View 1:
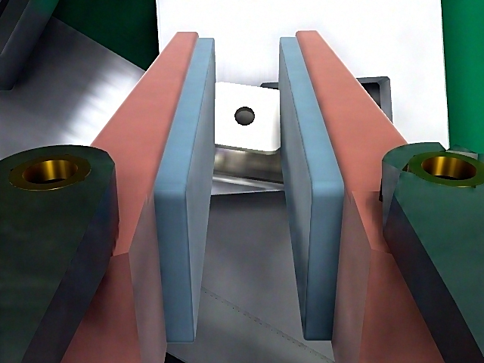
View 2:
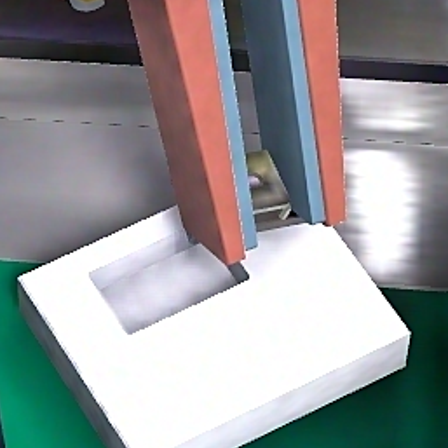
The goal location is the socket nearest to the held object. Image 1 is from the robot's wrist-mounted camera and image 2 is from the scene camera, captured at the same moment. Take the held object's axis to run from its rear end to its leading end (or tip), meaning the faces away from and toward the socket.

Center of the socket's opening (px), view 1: (327, 119)
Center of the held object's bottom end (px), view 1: (238, 147)
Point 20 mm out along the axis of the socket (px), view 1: (349, 108)
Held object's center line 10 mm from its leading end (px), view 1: (238, 129)
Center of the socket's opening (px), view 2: (168, 275)
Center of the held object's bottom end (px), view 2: (241, 198)
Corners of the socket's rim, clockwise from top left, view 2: (86, 273), (208, 217), (251, 278), (127, 336)
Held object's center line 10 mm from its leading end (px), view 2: (252, 180)
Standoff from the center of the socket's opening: 6.7 mm
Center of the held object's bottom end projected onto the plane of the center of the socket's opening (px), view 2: (240, 218)
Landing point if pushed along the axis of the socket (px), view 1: (237, 149)

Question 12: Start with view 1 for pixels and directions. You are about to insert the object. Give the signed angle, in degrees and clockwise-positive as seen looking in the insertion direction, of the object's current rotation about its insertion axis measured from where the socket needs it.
+13°

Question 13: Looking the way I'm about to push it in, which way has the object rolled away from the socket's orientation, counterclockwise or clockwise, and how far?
Clockwise, 13°.

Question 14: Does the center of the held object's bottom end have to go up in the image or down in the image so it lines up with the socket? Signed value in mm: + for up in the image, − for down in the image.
6.6

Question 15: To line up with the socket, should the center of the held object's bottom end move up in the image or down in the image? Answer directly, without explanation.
Up

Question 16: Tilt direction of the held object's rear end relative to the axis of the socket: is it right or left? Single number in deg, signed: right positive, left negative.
-3

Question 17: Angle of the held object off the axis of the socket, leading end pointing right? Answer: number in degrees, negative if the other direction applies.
3

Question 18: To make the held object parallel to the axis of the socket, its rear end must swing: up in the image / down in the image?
Down

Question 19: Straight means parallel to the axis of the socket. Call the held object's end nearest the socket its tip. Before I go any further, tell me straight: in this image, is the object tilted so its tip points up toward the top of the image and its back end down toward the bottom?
No

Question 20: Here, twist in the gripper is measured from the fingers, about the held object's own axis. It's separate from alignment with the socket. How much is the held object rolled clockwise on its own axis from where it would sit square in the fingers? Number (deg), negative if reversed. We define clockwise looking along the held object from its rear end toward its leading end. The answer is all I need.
9

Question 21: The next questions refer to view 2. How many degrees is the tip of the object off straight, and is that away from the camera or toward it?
13°, away from the camera

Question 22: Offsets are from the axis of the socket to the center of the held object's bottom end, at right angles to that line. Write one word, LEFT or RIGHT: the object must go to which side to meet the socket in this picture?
LEFT
